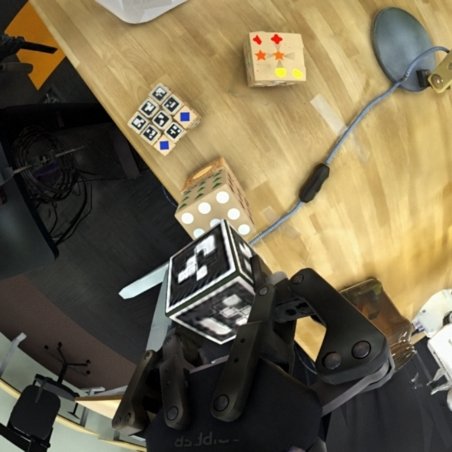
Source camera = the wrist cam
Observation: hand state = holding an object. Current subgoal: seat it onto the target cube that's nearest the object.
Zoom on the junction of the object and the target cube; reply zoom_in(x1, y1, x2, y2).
zoom_in(150, 160, 390, 400)
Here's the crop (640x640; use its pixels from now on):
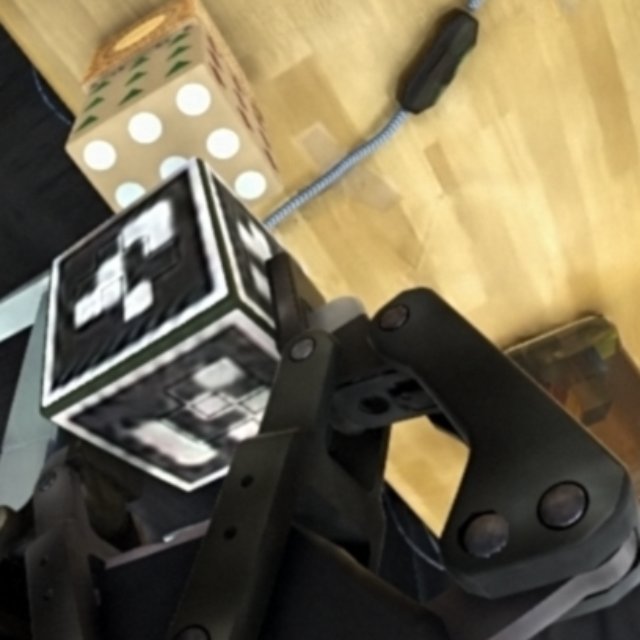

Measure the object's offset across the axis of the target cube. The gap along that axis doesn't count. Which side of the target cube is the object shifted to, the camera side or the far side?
The far side, 12.3 mm.

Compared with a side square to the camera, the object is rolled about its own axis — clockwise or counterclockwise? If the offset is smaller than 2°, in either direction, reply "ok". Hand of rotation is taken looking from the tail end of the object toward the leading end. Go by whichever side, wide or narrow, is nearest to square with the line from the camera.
Counterclockwise

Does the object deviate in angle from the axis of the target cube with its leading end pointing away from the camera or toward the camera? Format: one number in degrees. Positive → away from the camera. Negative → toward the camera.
-5

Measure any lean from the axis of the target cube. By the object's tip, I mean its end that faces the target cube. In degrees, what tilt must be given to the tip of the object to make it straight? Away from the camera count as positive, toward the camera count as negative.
+5°

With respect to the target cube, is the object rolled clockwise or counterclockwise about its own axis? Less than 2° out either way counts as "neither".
Counterclockwise

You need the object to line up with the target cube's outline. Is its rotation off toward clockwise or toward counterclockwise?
It's off toward counterclockwise.

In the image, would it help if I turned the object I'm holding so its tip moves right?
Yes

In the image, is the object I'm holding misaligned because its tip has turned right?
No
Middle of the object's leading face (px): (179, 264)
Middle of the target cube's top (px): (176, 171)
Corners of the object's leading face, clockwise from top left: (48, 260), (197, 151), (304, 265), (167, 350)
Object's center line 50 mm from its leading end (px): (201, 400)
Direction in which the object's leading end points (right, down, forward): [-0.13, -0.54, 0.83]
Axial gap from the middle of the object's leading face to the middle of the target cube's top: 36.2 mm
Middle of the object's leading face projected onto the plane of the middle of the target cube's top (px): (178, 202)
